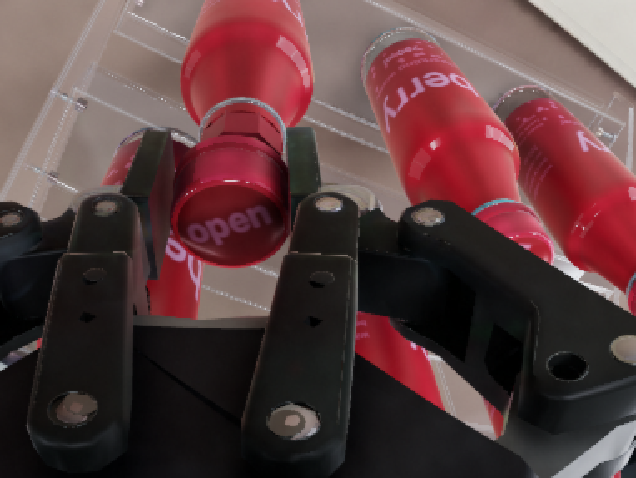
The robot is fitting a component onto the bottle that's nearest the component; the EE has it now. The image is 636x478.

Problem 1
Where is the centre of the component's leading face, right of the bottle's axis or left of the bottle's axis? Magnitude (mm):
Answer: left, 2 mm

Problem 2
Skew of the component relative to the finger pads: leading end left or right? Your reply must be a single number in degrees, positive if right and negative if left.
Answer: 0

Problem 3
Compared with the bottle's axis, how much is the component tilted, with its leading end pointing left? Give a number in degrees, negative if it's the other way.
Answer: +1

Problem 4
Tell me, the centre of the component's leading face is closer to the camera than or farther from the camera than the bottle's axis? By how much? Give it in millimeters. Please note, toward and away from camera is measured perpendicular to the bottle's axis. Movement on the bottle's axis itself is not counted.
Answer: closer, 3 mm

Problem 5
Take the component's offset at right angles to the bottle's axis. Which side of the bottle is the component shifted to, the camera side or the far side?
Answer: The camera side, 3 mm.

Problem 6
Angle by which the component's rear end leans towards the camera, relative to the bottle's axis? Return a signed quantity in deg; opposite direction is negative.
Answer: -4

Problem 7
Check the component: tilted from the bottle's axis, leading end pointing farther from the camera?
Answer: no
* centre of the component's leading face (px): [232, 184]
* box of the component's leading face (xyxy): [174, 134, 290, 229]
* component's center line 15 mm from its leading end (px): [230, 220]
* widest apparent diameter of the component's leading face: 116 px
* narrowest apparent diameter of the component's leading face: 94 px
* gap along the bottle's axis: 13 mm
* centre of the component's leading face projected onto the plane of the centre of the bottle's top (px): [234, 159]
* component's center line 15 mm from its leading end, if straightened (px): [229, 217]
